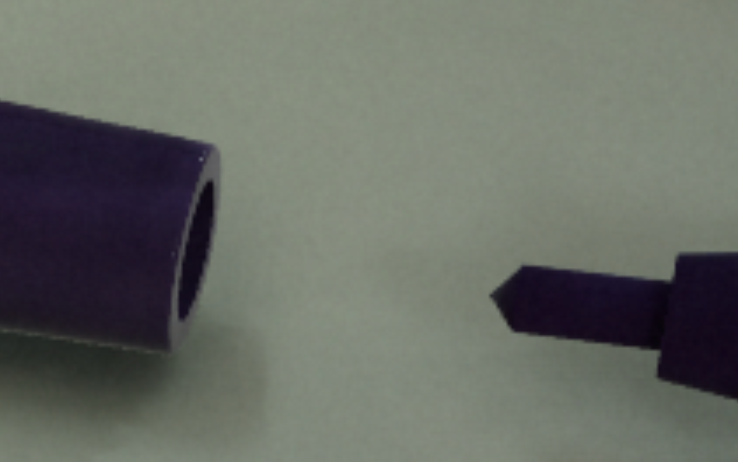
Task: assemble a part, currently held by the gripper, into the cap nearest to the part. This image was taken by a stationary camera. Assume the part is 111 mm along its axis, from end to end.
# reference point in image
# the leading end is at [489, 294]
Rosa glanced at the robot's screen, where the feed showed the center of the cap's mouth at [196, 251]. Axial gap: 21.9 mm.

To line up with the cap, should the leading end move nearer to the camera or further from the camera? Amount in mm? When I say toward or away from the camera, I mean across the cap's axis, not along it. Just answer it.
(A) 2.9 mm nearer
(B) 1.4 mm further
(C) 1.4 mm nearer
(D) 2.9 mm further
D

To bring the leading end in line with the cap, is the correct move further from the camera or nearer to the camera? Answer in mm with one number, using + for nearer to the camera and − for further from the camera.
-2.9
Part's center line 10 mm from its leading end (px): [636, 312]
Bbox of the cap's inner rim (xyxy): [177, 179, 214, 321]
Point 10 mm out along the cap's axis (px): [326, 274]
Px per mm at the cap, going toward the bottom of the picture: 13.0
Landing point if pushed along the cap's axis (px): [191, 243]
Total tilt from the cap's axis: 4 degrees
